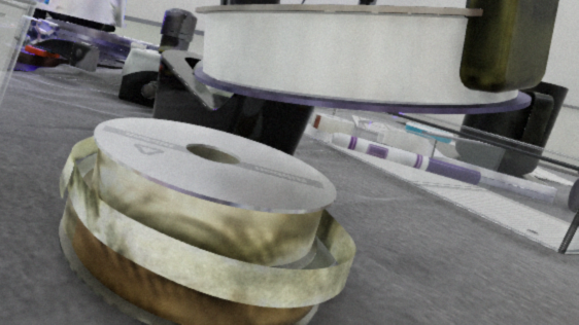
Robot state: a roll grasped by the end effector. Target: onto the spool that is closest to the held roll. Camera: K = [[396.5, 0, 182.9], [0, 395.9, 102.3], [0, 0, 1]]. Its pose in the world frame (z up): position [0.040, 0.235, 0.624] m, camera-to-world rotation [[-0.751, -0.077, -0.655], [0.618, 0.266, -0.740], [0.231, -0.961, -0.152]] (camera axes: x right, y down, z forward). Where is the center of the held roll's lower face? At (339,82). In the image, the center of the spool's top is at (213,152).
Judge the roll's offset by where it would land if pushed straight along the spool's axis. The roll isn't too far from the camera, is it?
No, it isn't.
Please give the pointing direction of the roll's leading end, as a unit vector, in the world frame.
[-0.18, 0.09, -0.98]
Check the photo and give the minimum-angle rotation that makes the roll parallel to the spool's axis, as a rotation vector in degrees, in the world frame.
[-5, -10, 0]
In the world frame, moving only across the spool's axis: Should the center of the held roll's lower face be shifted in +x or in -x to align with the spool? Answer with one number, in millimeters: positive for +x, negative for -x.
8
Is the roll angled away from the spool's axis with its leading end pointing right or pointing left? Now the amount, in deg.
right, 10.3°
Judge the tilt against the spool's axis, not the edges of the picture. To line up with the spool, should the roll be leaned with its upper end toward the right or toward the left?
Its upper end should be leaned toward the right.
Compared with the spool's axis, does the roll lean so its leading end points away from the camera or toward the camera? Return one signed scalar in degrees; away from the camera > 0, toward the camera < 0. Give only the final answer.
5.1
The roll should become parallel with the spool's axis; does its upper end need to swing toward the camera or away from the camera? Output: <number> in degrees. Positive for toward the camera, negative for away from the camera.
-5.1
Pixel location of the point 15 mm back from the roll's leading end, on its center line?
(345,29)
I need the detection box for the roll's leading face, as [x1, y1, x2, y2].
[194, 66, 529, 116]
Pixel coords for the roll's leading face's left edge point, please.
(198,72)
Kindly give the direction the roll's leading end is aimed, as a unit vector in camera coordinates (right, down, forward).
[-0.04, 0.98, 0.20]
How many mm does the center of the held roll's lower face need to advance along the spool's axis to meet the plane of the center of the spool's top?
34 mm
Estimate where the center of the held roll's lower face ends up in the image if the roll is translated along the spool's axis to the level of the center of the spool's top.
(306,192)
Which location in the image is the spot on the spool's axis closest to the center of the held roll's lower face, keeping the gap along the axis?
(238,57)
